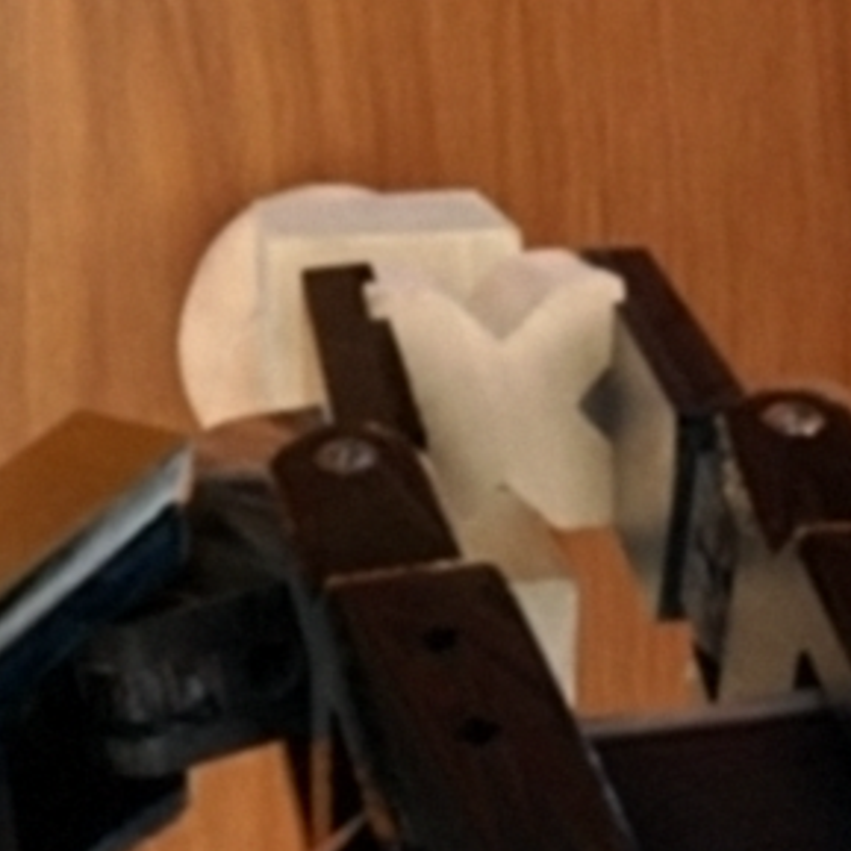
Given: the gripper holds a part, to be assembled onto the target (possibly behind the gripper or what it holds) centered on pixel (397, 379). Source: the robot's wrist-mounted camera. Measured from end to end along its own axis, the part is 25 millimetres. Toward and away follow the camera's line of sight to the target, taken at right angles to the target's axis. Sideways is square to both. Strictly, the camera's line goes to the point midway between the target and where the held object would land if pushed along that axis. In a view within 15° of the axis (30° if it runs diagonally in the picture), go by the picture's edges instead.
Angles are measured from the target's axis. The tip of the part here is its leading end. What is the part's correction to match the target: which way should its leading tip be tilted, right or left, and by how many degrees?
Right, 3 degrees
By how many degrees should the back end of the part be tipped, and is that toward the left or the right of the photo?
3°, toward the left.
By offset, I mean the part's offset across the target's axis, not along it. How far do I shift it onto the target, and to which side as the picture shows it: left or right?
6.7 mm to the left
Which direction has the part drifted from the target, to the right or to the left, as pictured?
It has drifted to the right.
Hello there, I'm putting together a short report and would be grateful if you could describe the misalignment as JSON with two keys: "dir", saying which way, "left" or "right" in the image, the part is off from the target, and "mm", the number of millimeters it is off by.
{"dir": "right", "mm": 6.7}
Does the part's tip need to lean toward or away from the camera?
It needs to lean toward the camera.
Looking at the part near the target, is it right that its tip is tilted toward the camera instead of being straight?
No
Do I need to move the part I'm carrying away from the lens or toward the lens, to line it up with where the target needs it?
I need to move it away from the lens.
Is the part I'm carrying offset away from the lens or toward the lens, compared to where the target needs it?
It's offset toward the lens.
